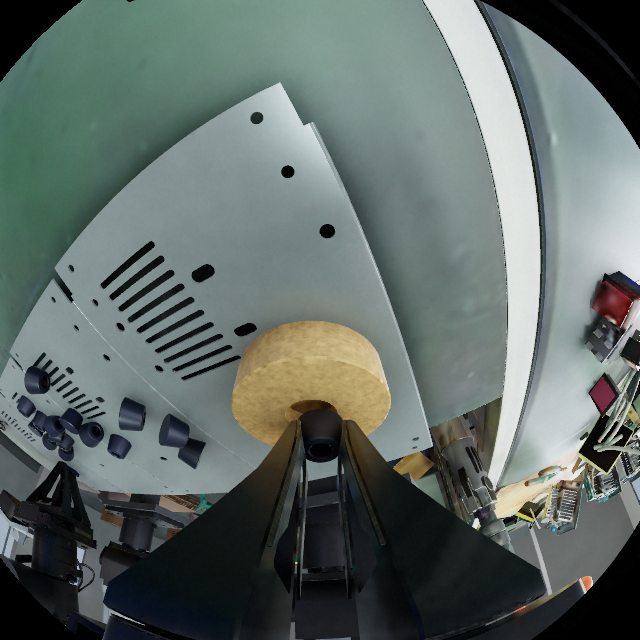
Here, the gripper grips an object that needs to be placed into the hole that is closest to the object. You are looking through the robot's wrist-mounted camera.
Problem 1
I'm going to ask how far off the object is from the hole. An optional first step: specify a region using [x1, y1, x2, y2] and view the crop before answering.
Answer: [270, 380, 400, 510]
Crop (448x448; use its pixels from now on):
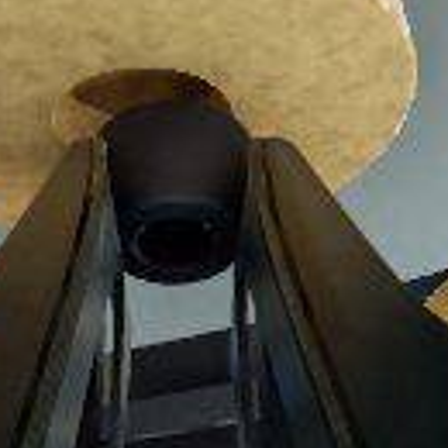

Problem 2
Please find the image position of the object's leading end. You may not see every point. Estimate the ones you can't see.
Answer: (171, 159)

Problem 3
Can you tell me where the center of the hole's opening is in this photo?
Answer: (142, 122)

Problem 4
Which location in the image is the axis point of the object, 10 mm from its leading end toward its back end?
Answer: (174, 226)

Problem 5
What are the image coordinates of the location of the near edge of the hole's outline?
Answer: (139, 67)

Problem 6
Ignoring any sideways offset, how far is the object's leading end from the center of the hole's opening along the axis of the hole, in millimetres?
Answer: 3.1 mm

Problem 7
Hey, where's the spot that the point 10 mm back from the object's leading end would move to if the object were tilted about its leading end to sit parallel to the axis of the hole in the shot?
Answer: (176, 238)

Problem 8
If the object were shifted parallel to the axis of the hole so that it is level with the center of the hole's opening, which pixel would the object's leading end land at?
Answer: (170, 136)

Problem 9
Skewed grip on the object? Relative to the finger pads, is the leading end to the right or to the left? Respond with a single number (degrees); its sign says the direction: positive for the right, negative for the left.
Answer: -1

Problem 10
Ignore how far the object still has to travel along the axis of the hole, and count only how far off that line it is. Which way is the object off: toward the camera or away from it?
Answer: Away from the camera, 3.0 mm.

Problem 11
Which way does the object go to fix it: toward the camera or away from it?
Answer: Toward the camera, 3.0 mm.

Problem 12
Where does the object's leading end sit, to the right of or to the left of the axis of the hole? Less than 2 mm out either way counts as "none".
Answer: Right

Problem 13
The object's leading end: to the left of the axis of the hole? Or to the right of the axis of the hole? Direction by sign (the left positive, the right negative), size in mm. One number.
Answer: -3.0

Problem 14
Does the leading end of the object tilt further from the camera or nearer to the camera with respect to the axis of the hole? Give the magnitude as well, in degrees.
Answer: Further, 13 degrees

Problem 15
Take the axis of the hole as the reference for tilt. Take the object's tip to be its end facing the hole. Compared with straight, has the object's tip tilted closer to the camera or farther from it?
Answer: Farther from the camera.

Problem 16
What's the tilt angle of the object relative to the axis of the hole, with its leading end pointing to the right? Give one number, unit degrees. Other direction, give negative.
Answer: 1
